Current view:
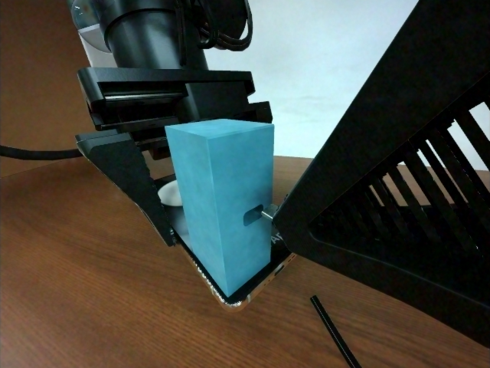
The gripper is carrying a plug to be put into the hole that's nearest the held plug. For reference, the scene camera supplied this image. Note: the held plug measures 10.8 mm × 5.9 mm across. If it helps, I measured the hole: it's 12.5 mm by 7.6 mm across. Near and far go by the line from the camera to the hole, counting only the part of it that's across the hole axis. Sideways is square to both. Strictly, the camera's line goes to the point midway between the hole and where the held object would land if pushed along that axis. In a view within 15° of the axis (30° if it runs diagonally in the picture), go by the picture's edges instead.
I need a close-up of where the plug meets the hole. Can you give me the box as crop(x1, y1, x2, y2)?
crop(210, 150, 310, 250)
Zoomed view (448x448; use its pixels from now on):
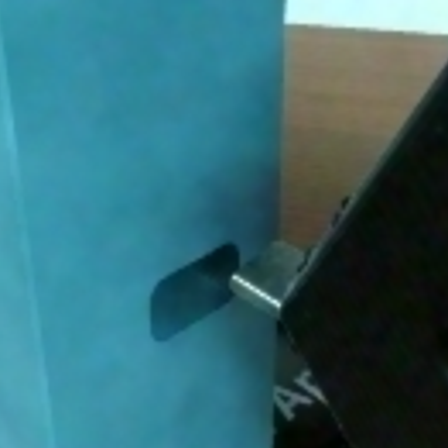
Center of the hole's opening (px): (196, 291)
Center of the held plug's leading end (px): (254, 263)
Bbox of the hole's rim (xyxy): [149, 243, 239, 341]
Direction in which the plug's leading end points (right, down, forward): [-0.73, -0.38, 0.56]
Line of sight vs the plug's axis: 65.5°
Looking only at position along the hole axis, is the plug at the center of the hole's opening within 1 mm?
No
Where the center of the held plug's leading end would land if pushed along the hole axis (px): (211, 239)
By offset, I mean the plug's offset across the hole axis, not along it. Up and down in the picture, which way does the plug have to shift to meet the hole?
Down
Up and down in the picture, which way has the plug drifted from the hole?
Up
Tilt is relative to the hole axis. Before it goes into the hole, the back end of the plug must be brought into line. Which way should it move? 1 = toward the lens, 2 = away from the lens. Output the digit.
1
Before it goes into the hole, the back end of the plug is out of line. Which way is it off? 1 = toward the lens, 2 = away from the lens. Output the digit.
2
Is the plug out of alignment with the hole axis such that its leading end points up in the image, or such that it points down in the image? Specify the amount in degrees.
0.6° up
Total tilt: 9.4°
